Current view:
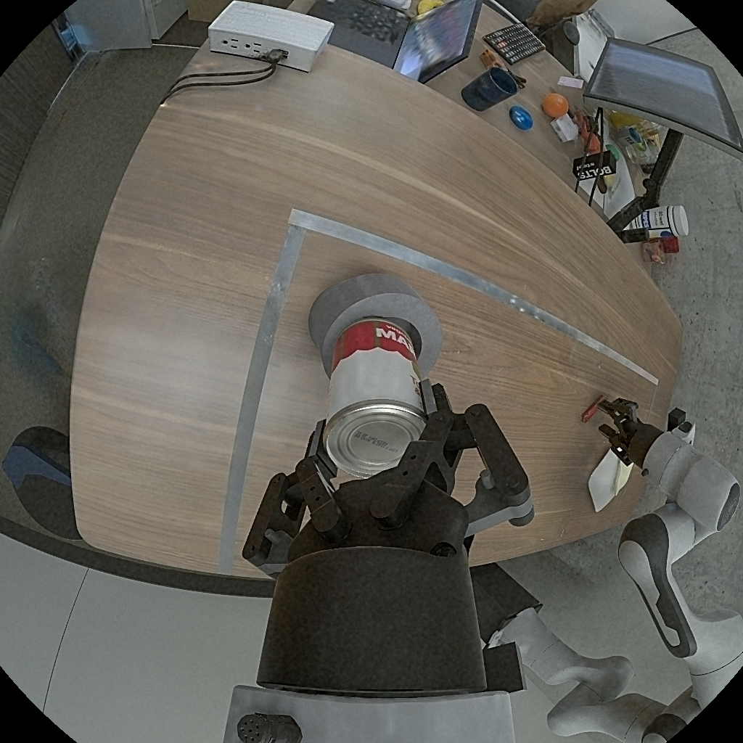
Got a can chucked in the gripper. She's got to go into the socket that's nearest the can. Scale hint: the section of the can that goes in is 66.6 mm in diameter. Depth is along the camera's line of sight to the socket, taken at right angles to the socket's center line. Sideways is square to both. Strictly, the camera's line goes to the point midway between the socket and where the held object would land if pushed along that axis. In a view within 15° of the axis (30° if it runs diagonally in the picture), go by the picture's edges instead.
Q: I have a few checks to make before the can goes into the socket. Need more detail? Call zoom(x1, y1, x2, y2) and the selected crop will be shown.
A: zoom(260, 270, 470, 480)
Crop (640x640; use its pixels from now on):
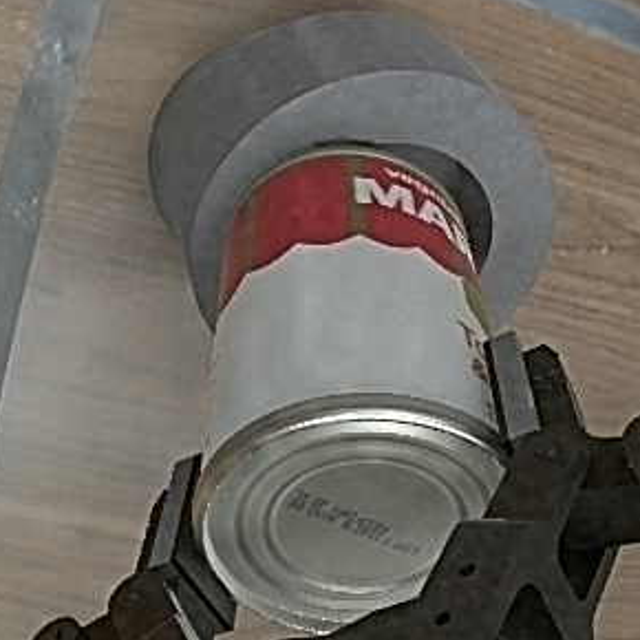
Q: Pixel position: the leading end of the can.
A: x=345, y=253
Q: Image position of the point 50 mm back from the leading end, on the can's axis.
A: x=353, y=370
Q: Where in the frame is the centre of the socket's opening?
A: x=380, y=248
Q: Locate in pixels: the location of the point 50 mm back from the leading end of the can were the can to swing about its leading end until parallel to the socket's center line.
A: x=397, y=370
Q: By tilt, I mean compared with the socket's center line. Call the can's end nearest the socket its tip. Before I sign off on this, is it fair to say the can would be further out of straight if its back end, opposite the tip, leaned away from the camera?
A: No
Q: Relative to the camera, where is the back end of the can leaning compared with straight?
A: Toward the camera
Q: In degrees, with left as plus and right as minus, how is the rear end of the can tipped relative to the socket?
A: +11°
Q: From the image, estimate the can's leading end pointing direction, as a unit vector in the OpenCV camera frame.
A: [-0.03, -0.58, 0.81]
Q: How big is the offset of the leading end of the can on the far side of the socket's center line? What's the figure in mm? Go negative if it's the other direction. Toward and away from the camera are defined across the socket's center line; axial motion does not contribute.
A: -9.4
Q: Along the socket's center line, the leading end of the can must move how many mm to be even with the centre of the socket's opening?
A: 7.8 mm
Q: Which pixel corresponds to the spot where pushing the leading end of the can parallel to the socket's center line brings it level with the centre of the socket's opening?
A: x=338, y=238
